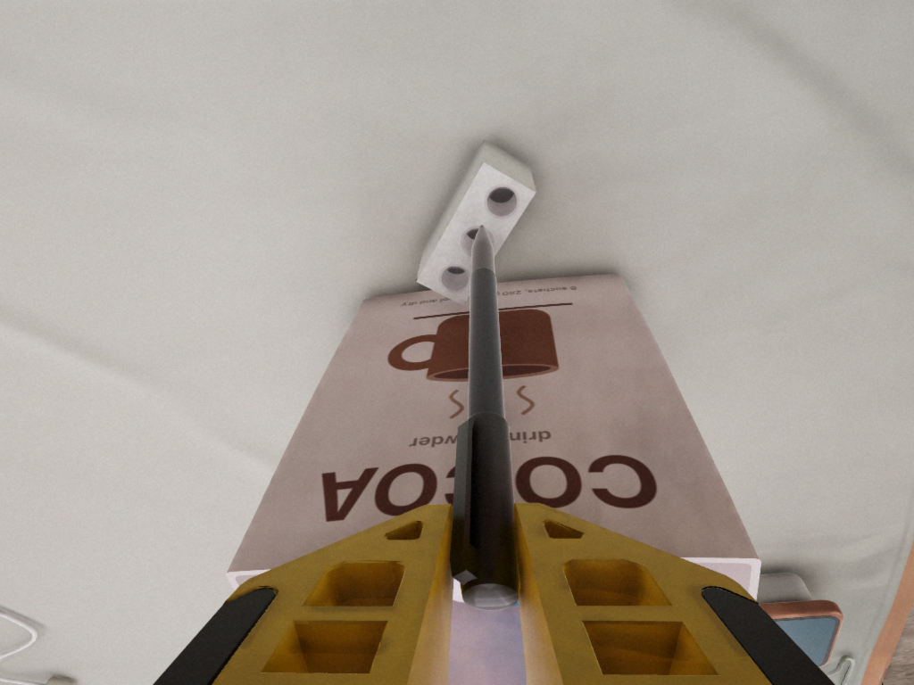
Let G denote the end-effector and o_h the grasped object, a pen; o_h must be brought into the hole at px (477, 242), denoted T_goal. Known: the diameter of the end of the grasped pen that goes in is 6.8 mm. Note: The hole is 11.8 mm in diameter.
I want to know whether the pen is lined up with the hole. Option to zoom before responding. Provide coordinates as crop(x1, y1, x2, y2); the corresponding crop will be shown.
crop(430, 160, 550, 280)
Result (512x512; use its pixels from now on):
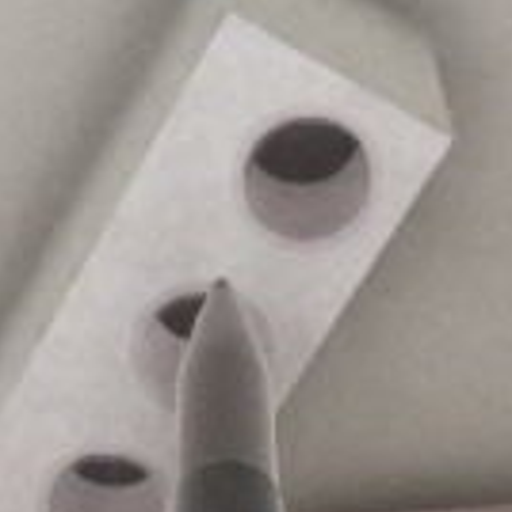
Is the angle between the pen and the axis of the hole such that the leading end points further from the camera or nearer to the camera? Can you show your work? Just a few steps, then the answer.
Leading end at x=221, y=279
30 mm back along its center line: x=223, y=434
If it were straight, that would be at x=218, y=412
The difference has a component of 22.0 px further from the camera
At about 11.18 px/mm, that's 22.0 / 11.18 = 2.0 mm
Its tail end leans asin(2.0 / 30) = 4° that way, so its leading end points nearer to the camera
Final answer: nearer
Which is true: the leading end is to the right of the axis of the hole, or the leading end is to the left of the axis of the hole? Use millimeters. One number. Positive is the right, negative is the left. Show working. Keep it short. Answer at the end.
Leading end at x=221, y=279, hole at x=201, y=350
Gap along the axis ≈ 4.5 mm
Pushed straight in, it lands at x=221, y=262
Its miss has a component of 17.2 px to the right
Scale that way ≈ 10.43 px/mm
Offset = 17.2 / 10.43 = 1.6 mm
Final answer: 1.6
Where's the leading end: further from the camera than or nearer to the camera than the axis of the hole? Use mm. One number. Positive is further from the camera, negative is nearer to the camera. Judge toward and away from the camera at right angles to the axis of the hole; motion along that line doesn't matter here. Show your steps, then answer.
Leading end at x=221, y=279, hole at x=201, y=350
Gap along the axis ≈ 4.5 mm
Pushed straight in, it lands at x=221, y=262
Its miss has a component of 88.6 px nearer to the camera
Scale that way ≈ 9.85 px/mm
Offset = 88.6 / 9.85 = 9.0 mm
Final answer: -9.0
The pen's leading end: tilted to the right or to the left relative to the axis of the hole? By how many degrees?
1 degree left
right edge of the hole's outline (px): x=263, y=352
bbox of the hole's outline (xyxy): [140, 292, 262, 406]
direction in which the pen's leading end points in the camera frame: [0.03, -0.61, 0.79]
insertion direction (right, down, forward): [0.05, -0.55, 0.83]
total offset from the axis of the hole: 9.1 mm
